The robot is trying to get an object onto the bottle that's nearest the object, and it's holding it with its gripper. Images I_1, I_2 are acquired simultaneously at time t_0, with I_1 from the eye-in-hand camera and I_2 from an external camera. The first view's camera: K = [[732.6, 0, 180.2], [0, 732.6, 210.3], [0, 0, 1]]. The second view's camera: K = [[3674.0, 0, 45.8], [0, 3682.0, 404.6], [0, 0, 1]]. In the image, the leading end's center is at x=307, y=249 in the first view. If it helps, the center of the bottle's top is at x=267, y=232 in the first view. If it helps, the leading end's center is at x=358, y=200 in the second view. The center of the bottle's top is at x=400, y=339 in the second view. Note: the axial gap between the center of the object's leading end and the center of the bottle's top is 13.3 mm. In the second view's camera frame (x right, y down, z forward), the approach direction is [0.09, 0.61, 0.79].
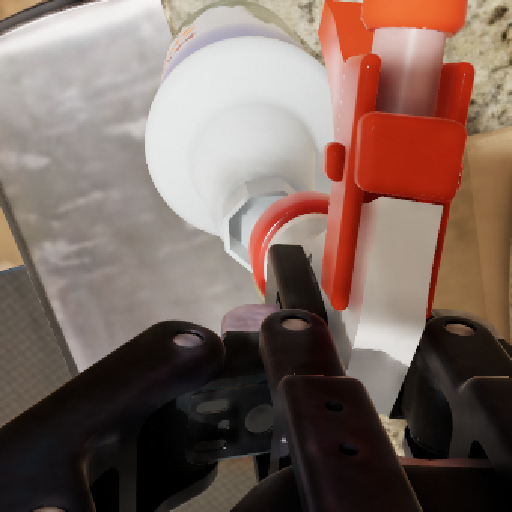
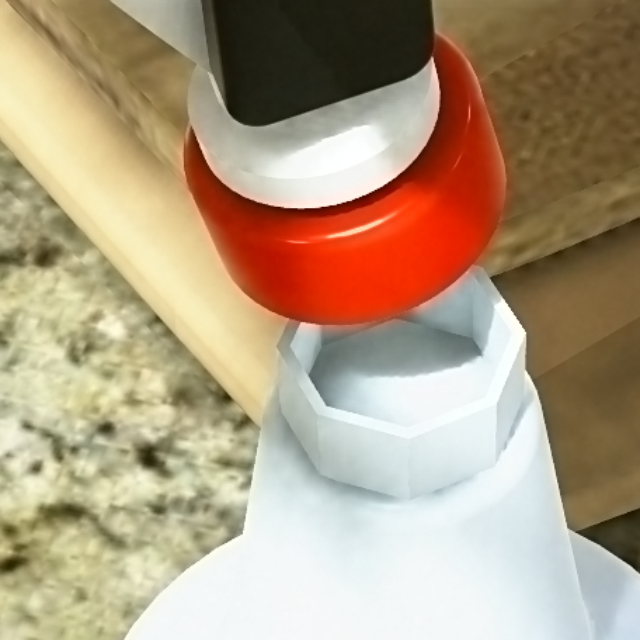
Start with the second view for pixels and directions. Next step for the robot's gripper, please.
Swing the object's rear end 12° right and 4° away from the camera, pivoting on its leading end. Move the object 4 mm right and 9 mm towards the camera. Then slide it straight on.

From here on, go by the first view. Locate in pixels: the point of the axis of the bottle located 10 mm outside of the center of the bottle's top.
x=270, y=247

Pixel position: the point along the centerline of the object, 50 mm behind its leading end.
x=342, y=303

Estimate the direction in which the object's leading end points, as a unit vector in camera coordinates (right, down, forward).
[0.02, -0.18, 0.98]

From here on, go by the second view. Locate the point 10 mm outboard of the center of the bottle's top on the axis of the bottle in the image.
x=399, y=282

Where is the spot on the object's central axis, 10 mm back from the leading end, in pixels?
x=338, y=147

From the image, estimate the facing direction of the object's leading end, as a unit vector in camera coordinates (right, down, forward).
[0.29, 0.53, 0.80]

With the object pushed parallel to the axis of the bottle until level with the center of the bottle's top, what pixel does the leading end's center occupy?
x=360, y=278

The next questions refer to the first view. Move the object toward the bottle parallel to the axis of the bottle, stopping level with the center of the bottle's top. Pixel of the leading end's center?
x=301, y=229

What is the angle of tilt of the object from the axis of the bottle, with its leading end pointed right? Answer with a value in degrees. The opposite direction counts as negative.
-3
